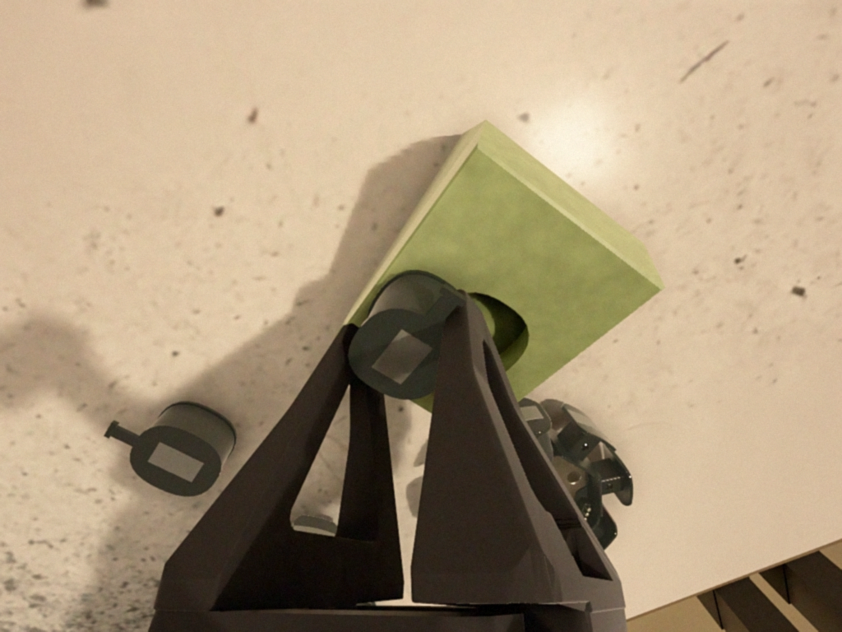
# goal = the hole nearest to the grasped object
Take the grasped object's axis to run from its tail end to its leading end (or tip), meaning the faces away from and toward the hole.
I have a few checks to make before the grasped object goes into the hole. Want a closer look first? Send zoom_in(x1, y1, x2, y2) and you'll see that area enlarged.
zoom_in(270, 120, 700, 550)
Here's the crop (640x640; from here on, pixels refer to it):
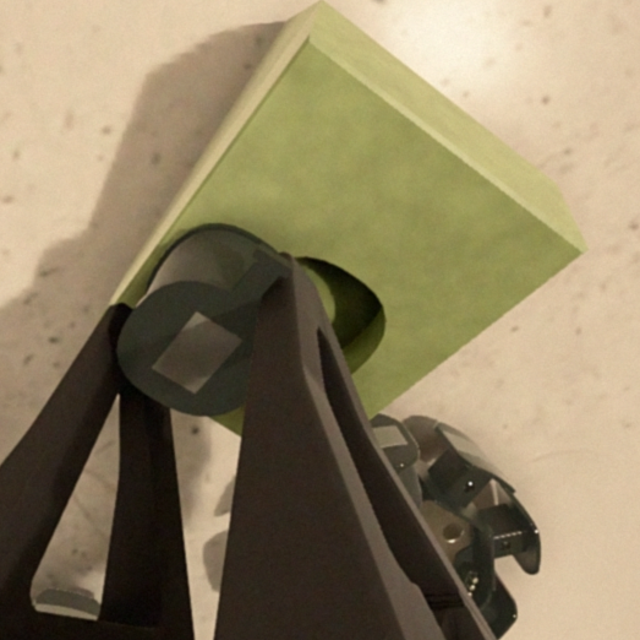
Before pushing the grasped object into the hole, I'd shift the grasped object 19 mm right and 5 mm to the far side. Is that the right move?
Yes. It's already straight, so go ahead.
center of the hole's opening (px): [298, 331]
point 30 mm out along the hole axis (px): [281, 433]
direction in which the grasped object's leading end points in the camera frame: [0.21, -0.58, 0.79]
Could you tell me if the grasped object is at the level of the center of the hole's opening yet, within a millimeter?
yes
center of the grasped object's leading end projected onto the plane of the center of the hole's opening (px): [219, 290]
